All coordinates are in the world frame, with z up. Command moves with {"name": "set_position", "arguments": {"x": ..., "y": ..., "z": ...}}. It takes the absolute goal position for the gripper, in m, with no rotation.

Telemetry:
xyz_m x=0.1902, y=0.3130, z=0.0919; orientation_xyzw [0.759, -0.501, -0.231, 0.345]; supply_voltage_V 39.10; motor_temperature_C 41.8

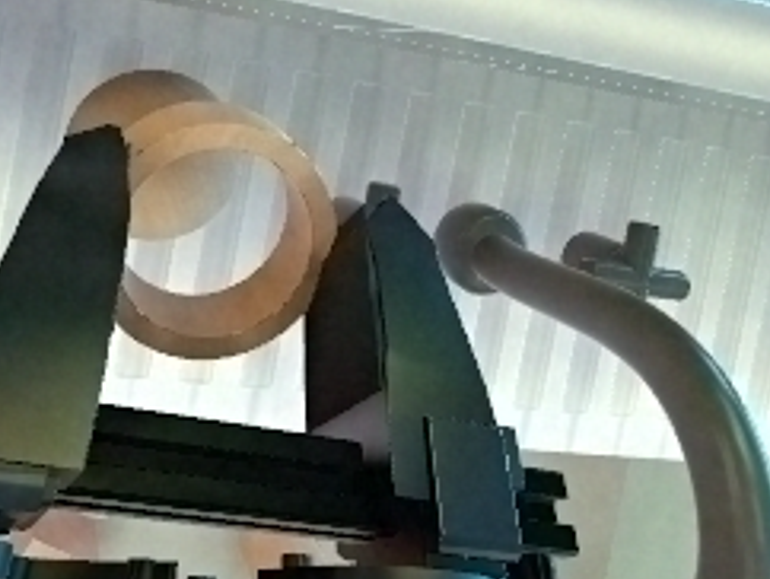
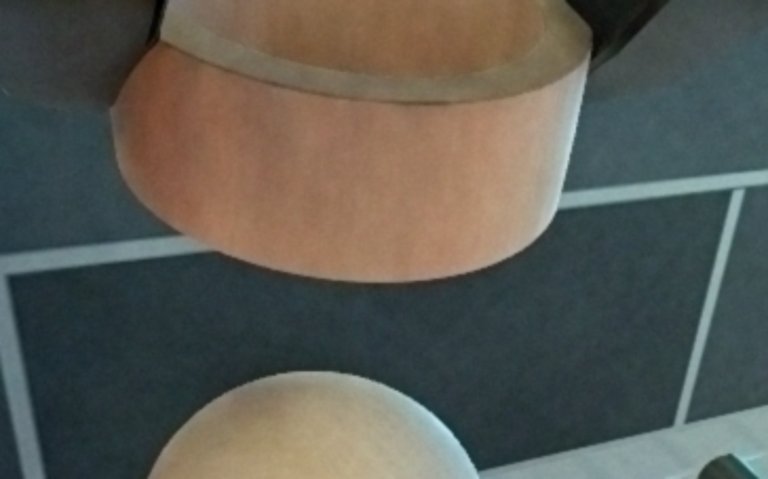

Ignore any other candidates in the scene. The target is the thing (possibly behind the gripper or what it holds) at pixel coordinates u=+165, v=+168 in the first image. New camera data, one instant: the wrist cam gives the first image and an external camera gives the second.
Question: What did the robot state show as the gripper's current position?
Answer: x=0.1902, y=0.3130, z=0.0919
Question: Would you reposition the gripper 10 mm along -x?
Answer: {"name": "set_position", "arguments": {"x": 0.1802, "y": 0.3130, "z": 0.0919}}
